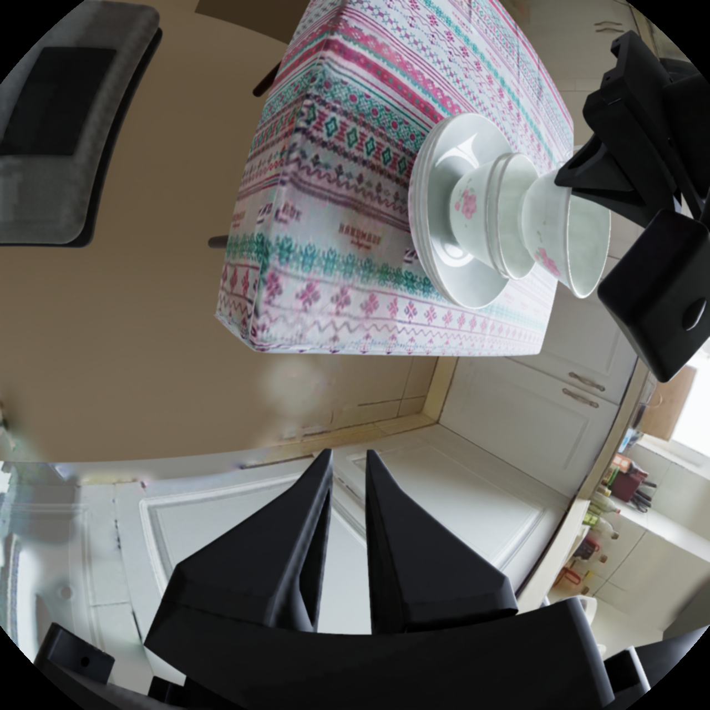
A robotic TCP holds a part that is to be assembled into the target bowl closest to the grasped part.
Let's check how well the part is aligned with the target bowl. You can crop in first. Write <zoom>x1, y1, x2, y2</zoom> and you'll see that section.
<zoom>440, 130, 640, 330</zoom>
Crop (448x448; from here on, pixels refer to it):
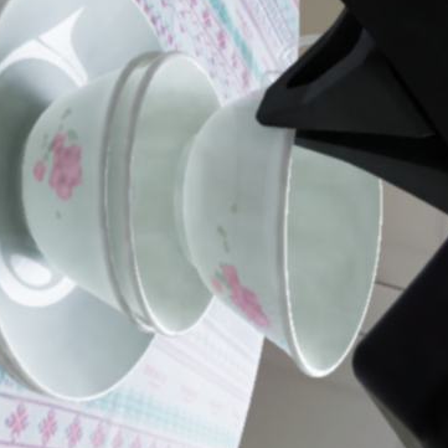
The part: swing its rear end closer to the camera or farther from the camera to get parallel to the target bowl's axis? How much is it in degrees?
Farther, 9°
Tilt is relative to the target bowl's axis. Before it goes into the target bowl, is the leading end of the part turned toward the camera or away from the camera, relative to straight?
away
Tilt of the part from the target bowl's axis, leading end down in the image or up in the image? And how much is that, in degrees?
0°
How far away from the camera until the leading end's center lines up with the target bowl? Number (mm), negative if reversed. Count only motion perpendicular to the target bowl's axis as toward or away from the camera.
-7.7
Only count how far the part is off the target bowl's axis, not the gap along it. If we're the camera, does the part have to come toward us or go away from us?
toward us
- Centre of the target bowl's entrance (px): (190, 196)
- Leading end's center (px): (209, 201)
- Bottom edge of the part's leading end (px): (206, 271)
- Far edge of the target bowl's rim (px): (233, 201)
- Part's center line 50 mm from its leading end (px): (331, 219)
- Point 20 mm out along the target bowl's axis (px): (240, 202)
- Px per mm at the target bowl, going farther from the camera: 1.0
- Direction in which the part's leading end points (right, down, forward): [-0.48, -0.36, 0.80]
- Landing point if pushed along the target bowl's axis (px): (198, 200)
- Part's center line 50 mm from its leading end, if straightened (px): (336, 220)
